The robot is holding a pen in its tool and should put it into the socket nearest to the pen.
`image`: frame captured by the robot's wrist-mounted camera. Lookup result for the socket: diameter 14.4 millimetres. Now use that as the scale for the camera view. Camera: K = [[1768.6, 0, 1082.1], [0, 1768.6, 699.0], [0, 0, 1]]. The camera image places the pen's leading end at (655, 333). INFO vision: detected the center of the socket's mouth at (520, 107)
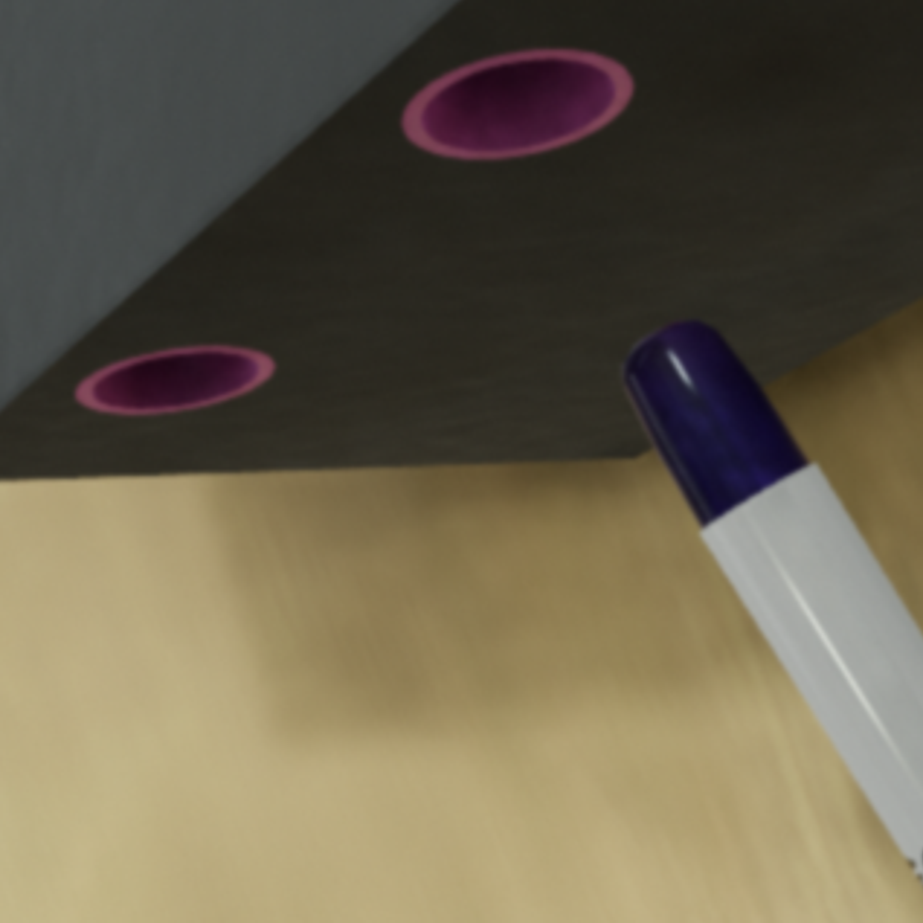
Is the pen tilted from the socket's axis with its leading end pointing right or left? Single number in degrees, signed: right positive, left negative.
-16
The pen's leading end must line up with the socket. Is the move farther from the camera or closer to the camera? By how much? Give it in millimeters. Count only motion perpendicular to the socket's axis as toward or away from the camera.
1.7 mm closer
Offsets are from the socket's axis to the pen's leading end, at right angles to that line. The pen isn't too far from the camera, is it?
Yes, it is.
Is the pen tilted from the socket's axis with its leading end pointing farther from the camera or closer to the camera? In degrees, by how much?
8° closer
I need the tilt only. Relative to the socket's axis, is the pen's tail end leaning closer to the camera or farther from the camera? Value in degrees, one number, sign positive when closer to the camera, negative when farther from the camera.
-8
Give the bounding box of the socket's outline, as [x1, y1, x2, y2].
[421, 58, 615, 151]
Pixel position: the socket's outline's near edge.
(505, 63)
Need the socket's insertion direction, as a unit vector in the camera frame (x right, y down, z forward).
[-0.29, -0.96, 0.05]
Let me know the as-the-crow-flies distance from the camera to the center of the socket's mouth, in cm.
14.6 cm
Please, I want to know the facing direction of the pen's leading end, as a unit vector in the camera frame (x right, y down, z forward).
[-0.51, -0.85, -0.14]
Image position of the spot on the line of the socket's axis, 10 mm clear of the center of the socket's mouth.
(557, 233)
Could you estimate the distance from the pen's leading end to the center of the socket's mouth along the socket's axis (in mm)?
18.6
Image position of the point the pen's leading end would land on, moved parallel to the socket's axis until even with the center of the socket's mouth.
(586, 102)
